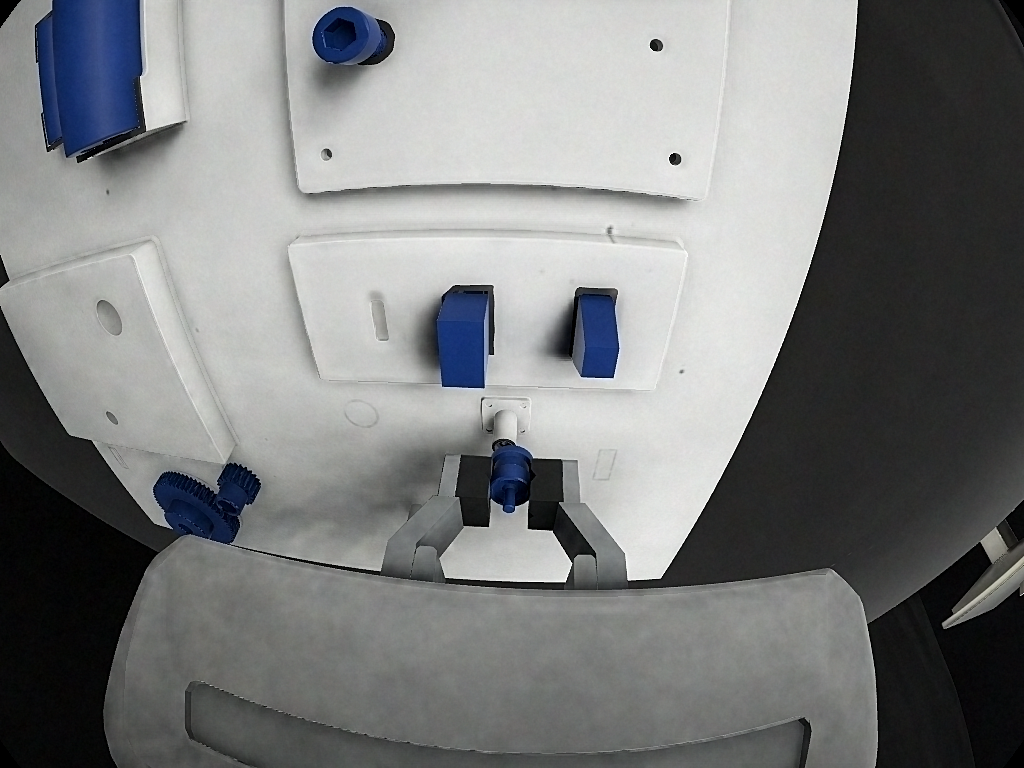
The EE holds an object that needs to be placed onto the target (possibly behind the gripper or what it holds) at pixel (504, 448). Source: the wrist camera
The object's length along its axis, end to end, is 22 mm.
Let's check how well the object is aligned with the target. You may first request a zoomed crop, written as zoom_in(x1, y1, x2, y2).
zoom_in(450, 440, 570, 560)
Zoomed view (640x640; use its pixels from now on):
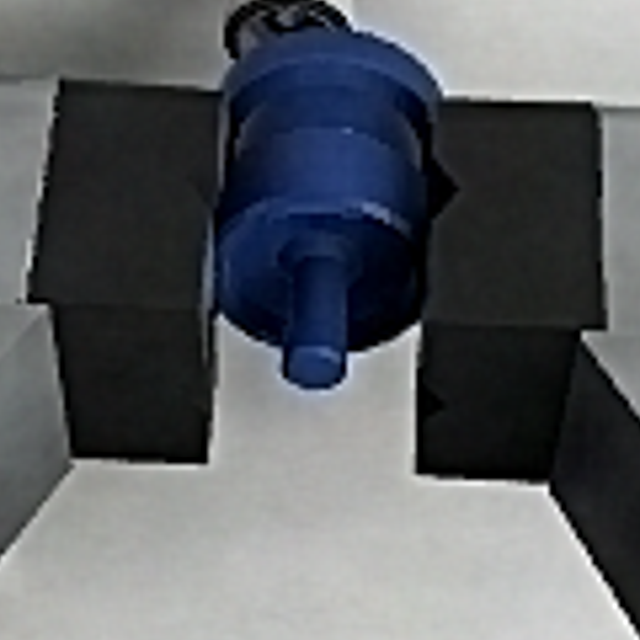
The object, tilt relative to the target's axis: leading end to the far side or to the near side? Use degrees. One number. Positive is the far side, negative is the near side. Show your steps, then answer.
Leading end at (330, 112)
20 mm back along its center line: (315, 344)
If it were straight, that would be at (321, 373)
The difference has a component of 25.7 px to the near side
At about 10.16 px/mm, that's 25.7 / 10.16 = 2.5 mm
Its tail end leans asin(2.5 / 20) = 7° that way, so its leading end points to the far side
Answer: +7
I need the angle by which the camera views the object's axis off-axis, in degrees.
41 deg
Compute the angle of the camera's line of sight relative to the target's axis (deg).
47 deg
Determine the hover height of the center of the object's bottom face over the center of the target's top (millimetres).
5.9 mm
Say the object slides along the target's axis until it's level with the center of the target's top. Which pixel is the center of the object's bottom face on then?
(332, 44)
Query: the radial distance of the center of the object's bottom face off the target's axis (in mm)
2.9 mm
